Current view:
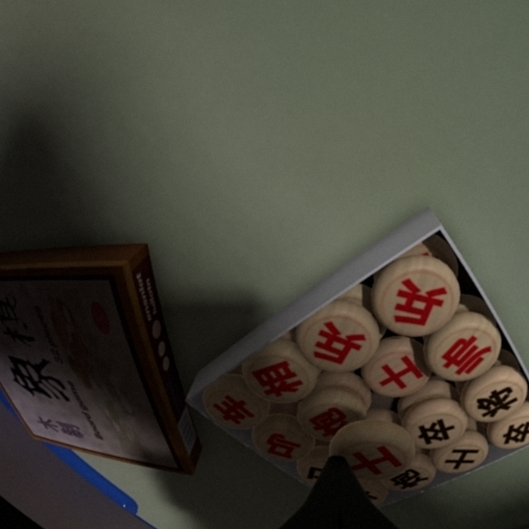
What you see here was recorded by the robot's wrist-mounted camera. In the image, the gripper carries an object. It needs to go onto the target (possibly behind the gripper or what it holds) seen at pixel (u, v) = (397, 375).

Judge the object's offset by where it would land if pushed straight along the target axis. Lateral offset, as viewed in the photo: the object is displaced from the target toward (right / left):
Left
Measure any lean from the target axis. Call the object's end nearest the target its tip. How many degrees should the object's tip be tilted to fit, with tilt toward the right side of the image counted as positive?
-2°
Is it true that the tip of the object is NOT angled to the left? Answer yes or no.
yes
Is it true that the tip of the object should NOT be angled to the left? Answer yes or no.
no
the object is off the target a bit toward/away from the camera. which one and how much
away, 4 mm
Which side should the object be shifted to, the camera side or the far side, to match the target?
The camera side, 4 mm.
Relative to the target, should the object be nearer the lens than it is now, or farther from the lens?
Nearer
